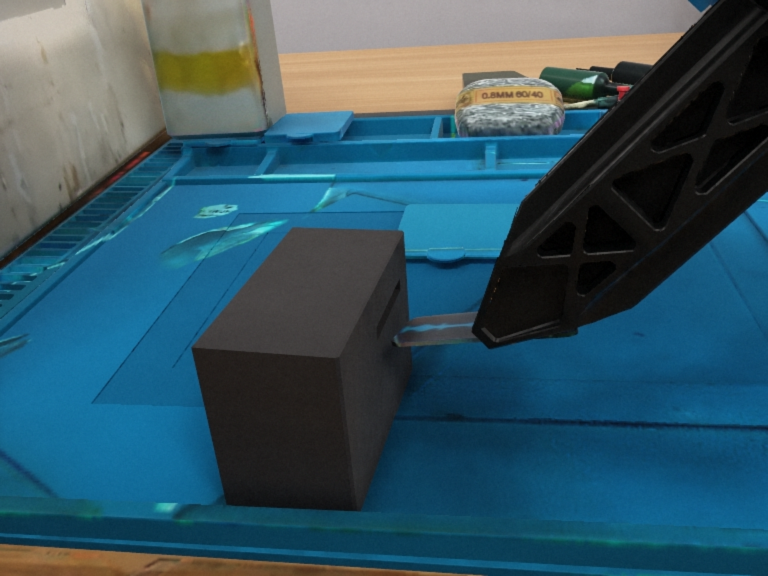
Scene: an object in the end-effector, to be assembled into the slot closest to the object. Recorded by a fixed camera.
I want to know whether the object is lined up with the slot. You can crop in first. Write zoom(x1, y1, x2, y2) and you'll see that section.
zoom(350, 280, 530, 460)
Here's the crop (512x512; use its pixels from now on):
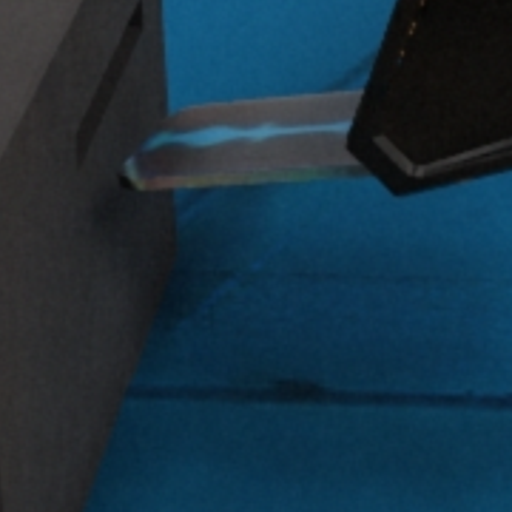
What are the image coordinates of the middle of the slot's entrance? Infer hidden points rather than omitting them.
[111, 78]
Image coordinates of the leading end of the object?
[143, 146]
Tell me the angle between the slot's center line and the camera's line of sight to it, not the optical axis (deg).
77°
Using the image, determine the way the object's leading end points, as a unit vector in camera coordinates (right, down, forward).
[-0.94, 0.09, 0.33]
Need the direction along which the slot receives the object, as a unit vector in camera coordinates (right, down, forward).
[-0.97, -0.05, 0.24]
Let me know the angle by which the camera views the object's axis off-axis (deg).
71°
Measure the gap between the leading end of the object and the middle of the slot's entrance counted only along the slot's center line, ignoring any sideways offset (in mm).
3 mm
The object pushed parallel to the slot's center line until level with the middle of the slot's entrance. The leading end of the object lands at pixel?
[107, 144]
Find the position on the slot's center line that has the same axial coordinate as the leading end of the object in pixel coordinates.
[147, 80]
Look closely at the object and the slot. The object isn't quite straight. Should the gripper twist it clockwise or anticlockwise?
anticlockwise
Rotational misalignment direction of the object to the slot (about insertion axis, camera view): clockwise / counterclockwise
clockwise
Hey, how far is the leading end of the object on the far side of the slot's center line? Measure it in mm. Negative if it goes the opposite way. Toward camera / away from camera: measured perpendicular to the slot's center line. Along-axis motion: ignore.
0
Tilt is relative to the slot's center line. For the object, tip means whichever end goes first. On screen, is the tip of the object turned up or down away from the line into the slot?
down
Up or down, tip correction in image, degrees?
Up 7°
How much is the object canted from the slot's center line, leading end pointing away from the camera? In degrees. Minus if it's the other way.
+6
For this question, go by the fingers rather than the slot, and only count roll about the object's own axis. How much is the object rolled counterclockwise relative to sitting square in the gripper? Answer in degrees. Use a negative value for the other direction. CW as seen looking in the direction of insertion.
+1
